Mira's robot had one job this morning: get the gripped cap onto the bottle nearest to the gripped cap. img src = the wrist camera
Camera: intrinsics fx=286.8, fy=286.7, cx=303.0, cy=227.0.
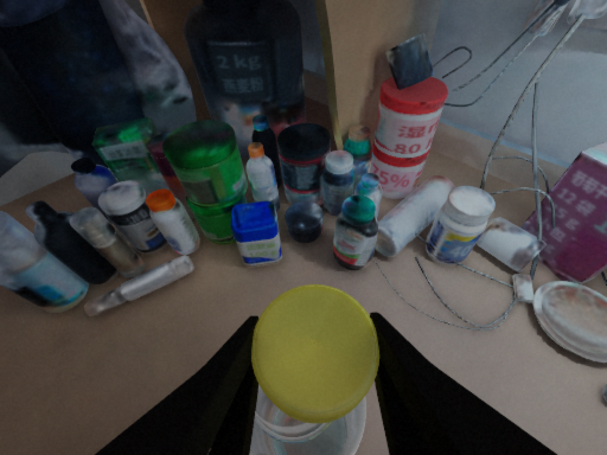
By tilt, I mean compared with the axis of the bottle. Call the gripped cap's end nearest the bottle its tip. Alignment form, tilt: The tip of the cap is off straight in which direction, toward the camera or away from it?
The tip is off straight by 2.8° away from the camera.
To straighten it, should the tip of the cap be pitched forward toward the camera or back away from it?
The tip should be pitched forward toward the camera.
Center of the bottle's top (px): (288, 369)
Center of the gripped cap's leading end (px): (315, 355)
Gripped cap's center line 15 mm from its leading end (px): (314, 343)
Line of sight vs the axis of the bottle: 15.3 deg
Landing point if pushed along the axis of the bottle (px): (315, 361)
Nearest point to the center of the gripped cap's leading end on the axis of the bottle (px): (286, 363)
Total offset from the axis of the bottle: 10.8 mm
